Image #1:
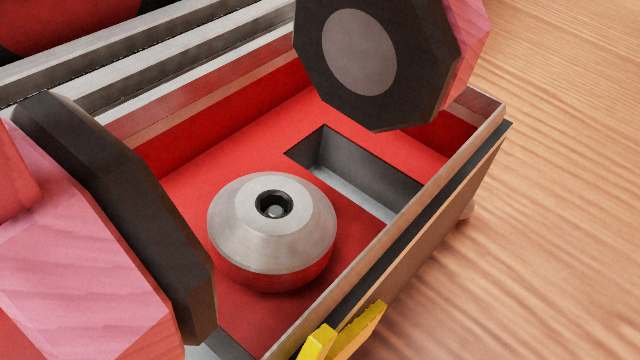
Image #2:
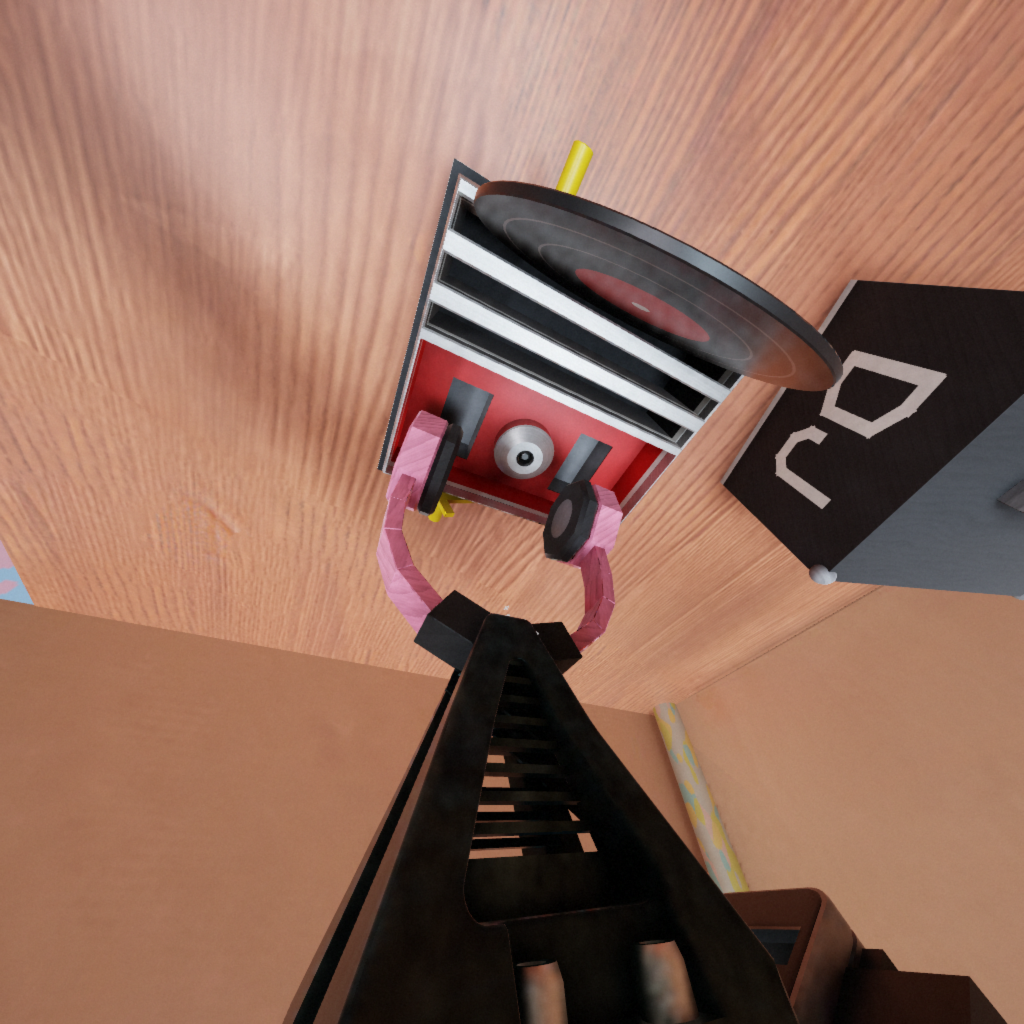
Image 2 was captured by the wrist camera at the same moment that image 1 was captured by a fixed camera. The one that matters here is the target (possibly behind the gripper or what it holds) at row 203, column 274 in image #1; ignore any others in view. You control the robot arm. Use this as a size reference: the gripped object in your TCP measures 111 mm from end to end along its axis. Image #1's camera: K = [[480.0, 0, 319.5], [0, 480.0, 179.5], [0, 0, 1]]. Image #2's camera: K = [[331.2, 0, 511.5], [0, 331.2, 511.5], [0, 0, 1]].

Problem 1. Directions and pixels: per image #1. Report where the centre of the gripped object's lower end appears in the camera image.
[263, 186]

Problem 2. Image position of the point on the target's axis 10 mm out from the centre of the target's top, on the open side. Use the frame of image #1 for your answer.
[276, 179]

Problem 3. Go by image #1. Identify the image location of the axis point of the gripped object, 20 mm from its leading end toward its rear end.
[264, 126]

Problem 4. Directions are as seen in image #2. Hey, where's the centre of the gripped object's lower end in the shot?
[508, 474]

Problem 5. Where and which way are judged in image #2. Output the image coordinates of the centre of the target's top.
[525, 458]

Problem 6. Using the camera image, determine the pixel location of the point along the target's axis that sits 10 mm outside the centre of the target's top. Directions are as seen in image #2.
[526, 466]

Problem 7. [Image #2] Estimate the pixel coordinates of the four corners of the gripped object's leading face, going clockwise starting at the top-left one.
[420, 419], [599, 494], [579, 519], [409, 453]

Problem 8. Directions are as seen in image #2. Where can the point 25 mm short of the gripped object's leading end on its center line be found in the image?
[506, 500]

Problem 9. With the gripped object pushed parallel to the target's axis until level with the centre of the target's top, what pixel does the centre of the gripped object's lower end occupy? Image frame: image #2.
[506, 458]

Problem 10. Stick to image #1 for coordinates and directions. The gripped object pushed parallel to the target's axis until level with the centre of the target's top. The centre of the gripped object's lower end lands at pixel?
[260, 233]

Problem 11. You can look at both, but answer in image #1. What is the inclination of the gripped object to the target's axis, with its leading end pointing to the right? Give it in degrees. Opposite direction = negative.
1

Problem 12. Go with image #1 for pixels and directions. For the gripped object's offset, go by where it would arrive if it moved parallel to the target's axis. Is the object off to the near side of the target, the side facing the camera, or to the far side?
near

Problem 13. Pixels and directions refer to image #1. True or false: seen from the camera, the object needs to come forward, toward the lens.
False

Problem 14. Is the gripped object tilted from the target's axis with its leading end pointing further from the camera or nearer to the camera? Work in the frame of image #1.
further
